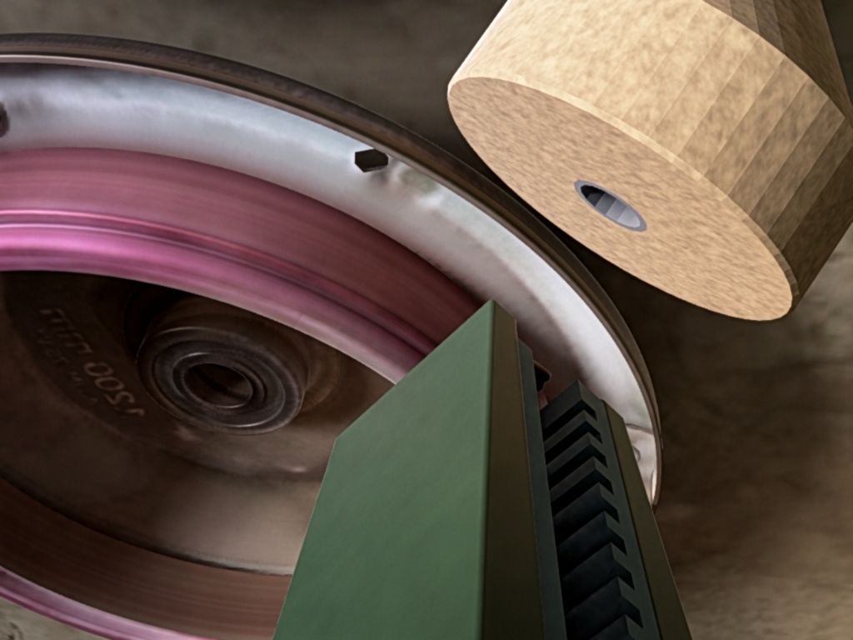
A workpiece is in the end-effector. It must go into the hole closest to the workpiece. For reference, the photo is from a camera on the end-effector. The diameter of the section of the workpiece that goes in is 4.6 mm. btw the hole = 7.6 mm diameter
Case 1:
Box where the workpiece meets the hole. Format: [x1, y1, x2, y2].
[480, 160, 750, 430]
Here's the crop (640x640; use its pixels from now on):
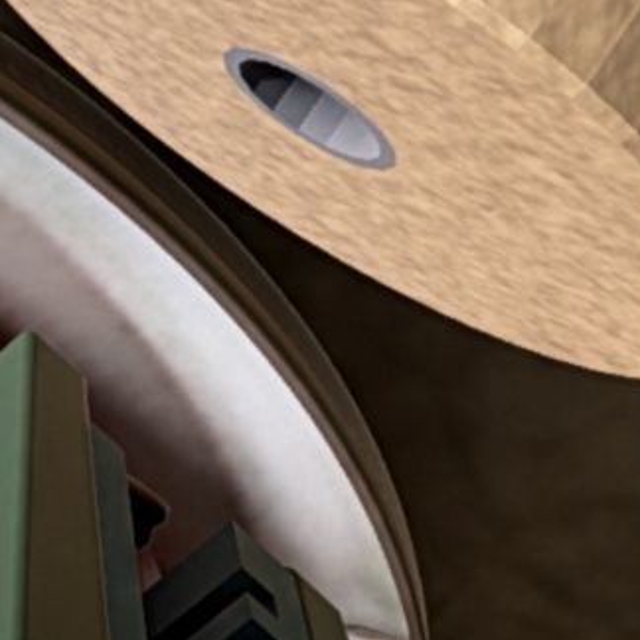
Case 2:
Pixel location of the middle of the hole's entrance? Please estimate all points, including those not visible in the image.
[308, 109]
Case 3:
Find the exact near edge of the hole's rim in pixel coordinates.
[321, 88]
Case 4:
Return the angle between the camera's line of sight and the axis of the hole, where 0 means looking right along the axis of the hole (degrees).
74
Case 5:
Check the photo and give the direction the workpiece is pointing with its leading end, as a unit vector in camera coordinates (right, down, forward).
[0.59, -0.81, 0.03]
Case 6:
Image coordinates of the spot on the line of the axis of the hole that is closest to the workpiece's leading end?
[74, 448]
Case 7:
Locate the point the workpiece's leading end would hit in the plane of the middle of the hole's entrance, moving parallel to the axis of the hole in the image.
[370, 131]
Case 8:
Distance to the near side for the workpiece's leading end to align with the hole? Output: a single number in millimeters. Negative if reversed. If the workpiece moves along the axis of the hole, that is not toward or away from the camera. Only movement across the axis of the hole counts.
-2.5
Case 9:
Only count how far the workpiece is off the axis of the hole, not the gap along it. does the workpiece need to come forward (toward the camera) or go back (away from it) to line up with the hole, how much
back, 2.5 mm
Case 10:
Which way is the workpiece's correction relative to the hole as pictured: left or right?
Left
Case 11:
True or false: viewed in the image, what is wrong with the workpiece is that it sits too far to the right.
True
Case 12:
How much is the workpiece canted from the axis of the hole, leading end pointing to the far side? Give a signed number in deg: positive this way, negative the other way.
-2
